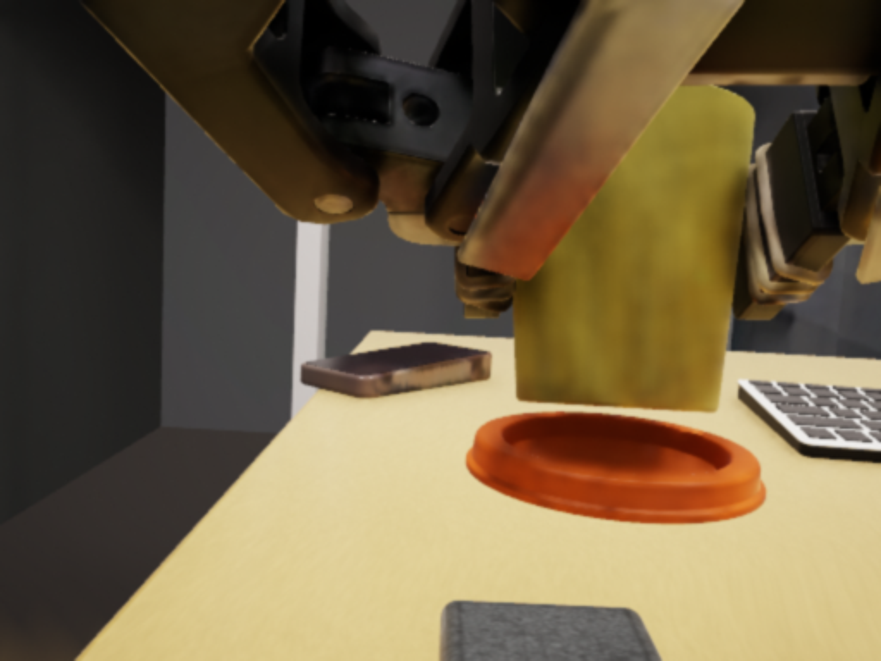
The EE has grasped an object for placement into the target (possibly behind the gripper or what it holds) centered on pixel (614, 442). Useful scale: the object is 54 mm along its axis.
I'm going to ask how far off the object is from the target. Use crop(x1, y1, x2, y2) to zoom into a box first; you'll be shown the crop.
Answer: crop(371, 0, 881, 510)
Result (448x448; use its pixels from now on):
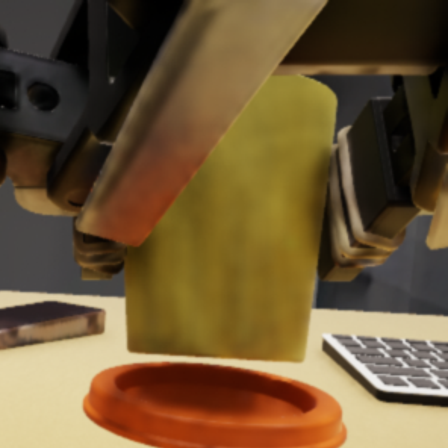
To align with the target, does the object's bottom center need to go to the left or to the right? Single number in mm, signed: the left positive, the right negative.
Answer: -0.4
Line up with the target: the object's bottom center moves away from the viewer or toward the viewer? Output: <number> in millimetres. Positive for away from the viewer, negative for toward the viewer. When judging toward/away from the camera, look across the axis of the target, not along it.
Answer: -5.8
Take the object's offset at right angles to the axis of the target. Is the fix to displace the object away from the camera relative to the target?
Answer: No
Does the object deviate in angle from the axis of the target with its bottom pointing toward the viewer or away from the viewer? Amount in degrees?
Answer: toward, 11.4°
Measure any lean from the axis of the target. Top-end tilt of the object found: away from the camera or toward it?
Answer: The top end is tilted 11.4° away from the camera.
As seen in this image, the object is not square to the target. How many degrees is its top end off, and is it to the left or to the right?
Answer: 2.0 degrees, to the left
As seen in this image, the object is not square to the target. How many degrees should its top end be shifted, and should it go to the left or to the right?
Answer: 2.0 degrees, to the right
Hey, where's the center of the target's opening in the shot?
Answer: [213, 388]
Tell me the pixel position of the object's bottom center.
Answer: [213, 358]
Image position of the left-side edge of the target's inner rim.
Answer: [115, 378]
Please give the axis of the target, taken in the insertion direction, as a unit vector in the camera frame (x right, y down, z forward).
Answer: [-0.05, 0.99, 0.12]
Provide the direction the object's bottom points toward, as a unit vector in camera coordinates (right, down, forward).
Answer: [-0.06, 1.00, -0.08]
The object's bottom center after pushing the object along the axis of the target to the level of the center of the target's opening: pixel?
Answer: [211, 382]
